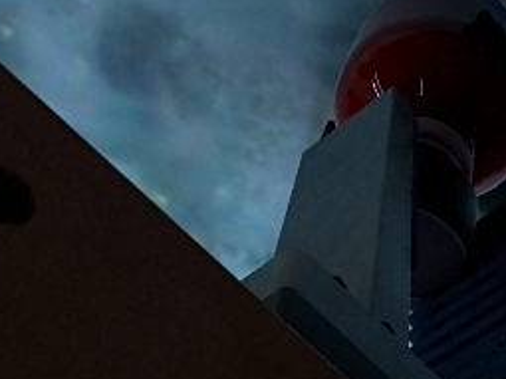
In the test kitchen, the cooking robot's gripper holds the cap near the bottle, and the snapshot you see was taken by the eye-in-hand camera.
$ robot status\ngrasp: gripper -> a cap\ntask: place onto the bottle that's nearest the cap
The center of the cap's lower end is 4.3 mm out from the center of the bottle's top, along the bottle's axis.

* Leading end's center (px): (411, 199)
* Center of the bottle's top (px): (416, 178)
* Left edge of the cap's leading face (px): (346, 183)
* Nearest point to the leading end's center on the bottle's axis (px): (413, 191)
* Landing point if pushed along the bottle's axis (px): (414, 186)
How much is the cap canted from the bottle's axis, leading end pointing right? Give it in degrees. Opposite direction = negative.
-2
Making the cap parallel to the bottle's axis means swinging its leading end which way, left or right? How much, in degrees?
Right, 2 deg
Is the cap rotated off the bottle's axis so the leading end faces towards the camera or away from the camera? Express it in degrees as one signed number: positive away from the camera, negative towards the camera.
-6
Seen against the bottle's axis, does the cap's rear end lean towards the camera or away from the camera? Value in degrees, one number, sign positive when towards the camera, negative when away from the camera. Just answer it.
-6
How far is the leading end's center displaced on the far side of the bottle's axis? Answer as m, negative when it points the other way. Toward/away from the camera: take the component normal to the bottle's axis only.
0.0020
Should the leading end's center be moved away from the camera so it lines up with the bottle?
No
